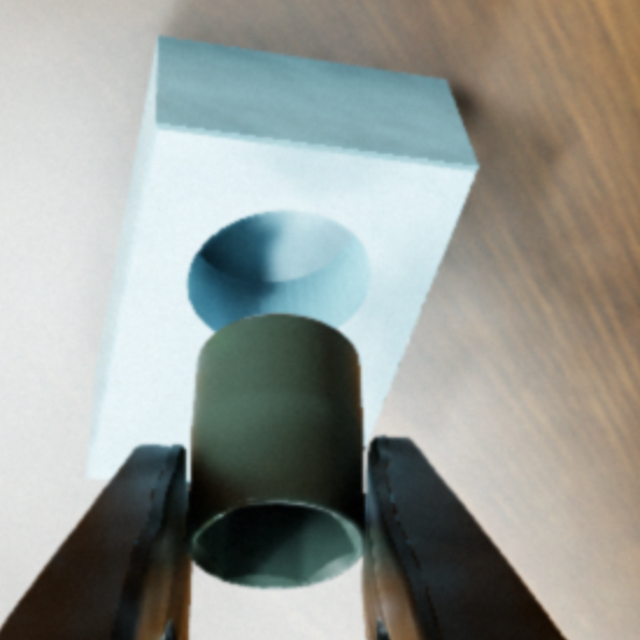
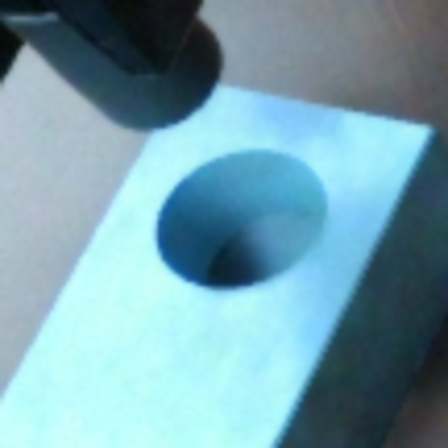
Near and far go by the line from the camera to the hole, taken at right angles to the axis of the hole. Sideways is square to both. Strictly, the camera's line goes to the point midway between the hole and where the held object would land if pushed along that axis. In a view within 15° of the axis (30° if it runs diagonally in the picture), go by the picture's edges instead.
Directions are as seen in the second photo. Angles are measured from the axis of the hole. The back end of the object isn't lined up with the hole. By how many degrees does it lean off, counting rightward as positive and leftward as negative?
-7°
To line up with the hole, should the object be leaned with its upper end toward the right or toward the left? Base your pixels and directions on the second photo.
Its upper end should be leaned toward the right.
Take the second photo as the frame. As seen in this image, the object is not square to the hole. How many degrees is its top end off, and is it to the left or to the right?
7 degrees, to the left
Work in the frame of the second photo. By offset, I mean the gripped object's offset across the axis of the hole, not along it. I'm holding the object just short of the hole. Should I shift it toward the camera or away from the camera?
I should shift it toward the camera.
